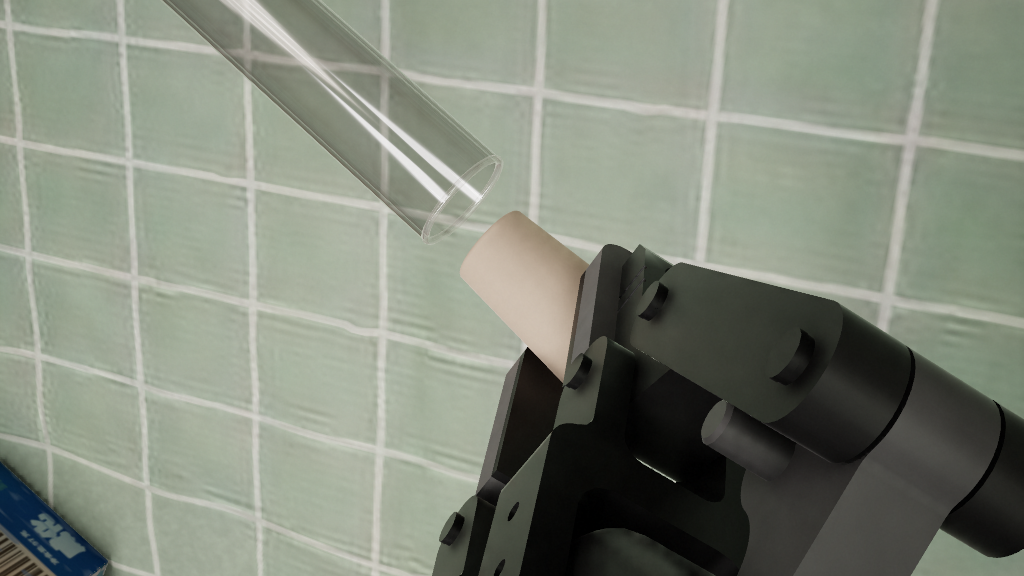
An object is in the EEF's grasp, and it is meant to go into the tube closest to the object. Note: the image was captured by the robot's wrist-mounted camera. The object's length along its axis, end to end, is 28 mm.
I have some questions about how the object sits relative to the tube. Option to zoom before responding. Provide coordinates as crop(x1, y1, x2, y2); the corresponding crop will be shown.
crop(400, 120, 640, 360)
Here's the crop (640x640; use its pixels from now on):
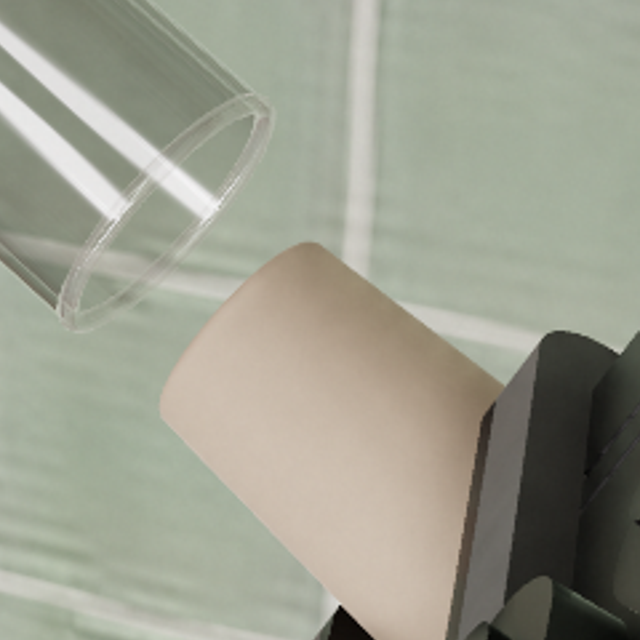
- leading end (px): x=235, y=326
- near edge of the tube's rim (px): x=150, y=197
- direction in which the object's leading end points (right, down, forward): [-0.73, -0.66, 0.19]

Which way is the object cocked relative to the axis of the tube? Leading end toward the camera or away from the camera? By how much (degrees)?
away, 1°
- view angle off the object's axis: 77°
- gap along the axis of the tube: 6.8 mm

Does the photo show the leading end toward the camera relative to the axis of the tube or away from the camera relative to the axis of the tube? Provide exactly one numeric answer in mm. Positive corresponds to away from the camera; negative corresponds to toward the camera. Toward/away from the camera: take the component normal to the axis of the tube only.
3.9

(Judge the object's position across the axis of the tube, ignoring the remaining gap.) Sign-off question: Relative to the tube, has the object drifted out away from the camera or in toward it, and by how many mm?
Out away from the camera, 3.9 mm
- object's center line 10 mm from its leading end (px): x=347, y=426
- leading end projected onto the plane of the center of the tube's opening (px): x=160, y=258
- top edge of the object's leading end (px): x=314, y=237
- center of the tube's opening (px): x=174, y=220
